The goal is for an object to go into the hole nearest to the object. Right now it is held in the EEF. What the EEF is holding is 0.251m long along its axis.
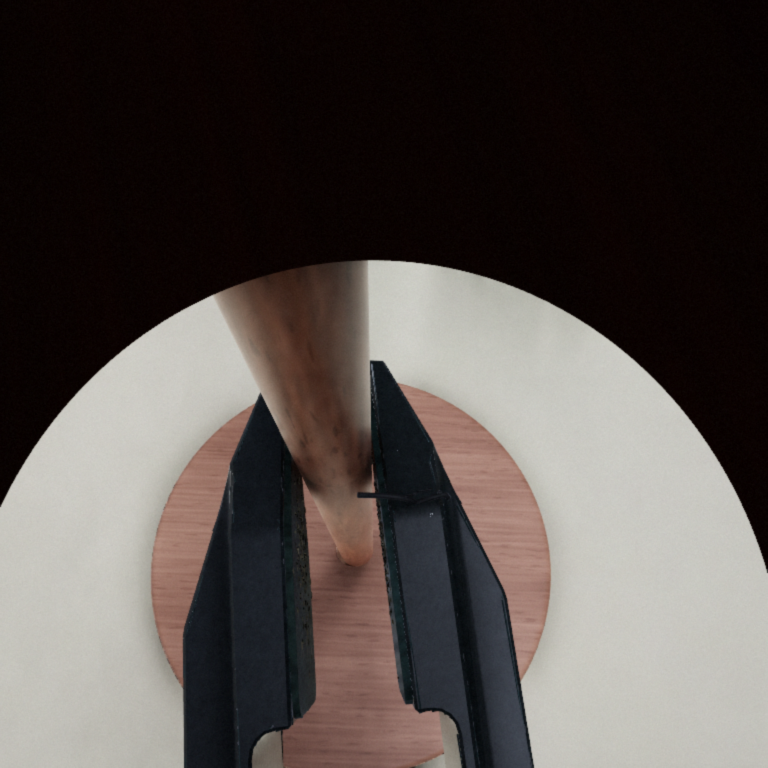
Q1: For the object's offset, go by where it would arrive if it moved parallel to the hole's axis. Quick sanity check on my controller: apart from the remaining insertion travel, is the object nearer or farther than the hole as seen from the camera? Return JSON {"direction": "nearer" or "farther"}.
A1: {"direction": "nearer"}
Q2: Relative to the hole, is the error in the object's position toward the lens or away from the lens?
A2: Toward the lens
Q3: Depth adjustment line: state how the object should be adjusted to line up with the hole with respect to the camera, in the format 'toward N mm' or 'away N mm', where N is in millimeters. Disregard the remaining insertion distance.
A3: away 1.3 mm
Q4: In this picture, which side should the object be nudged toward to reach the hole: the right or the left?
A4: It should be nudged toward the left.
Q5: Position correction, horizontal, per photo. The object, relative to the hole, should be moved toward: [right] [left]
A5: Left
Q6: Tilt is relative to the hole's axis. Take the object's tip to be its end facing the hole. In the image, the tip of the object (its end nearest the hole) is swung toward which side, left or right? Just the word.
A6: right
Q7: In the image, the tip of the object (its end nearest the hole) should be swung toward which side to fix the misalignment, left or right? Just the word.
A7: left
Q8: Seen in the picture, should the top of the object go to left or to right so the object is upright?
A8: right
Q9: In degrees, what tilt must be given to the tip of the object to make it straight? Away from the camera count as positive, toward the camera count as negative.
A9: -10°
